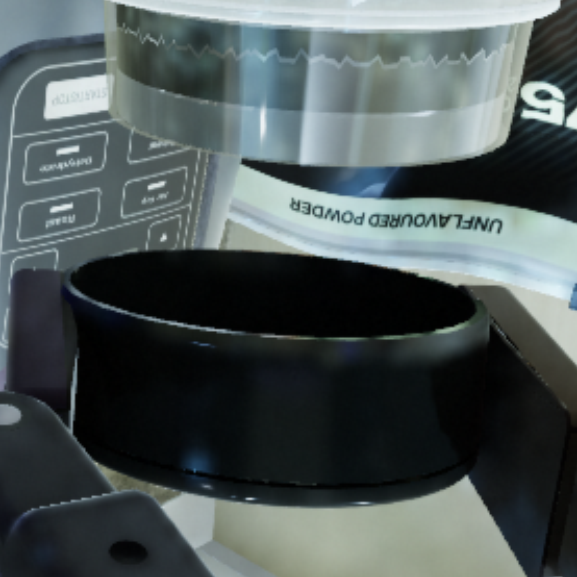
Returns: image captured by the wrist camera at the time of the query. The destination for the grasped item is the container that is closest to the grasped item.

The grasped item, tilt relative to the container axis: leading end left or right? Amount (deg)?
left, 0.9 degrees
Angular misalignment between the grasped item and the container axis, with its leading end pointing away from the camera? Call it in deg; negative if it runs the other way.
+9.1
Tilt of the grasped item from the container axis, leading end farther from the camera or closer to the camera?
farther
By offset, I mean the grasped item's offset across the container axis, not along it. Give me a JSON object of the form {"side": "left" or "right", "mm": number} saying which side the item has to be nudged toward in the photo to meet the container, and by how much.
{"side": "right", "mm": 2.6}
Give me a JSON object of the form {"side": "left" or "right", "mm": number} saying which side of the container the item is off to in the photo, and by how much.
{"side": "left", "mm": 2.6}
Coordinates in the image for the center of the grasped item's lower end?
(267, 286)
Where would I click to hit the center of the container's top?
(302, 114)
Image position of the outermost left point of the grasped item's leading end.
(60, 270)
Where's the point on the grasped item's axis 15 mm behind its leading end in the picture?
(260, 398)
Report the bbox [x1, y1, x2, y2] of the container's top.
[107, 75, 509, 167]
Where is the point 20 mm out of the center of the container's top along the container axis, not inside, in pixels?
(289, 265)
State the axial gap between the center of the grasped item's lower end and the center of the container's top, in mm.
23.1 mm
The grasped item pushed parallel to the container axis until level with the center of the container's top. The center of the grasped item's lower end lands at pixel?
(280, 113)
